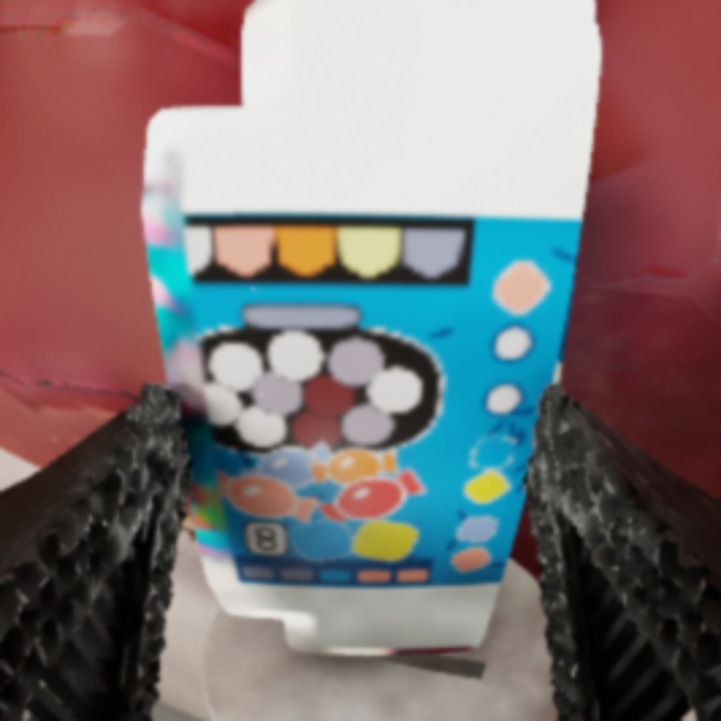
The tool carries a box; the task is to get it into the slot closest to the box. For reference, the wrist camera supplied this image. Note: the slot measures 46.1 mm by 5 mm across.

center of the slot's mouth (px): (387, 652)
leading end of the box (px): (385, 649)
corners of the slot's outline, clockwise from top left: (299, 620), (486, 662), (482, 680), (291, 635)
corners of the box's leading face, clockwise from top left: (297, 642), (470, 641), (472, 651), (297, 653)
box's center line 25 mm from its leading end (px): (390, 591)
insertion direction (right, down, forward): [0.02, 0.94, 0.34]
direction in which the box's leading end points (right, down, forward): [-0.03, 0.94, 0.33]
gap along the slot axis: 3 mm
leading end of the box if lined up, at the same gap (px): (387, 647)
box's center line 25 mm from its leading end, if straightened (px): (385, 593)
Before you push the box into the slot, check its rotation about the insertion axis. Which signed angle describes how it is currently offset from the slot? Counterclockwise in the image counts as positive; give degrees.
+18°
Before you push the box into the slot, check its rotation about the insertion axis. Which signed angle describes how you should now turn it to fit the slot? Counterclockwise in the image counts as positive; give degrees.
-18°
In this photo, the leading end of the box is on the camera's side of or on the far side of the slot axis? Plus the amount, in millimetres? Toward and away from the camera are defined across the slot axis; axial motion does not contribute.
1 mm to the camera's side
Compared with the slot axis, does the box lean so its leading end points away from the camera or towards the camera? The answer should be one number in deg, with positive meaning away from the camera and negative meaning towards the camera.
-1
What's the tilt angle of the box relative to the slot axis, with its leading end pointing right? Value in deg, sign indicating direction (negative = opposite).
-2
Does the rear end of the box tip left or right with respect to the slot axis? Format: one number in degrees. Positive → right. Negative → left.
2
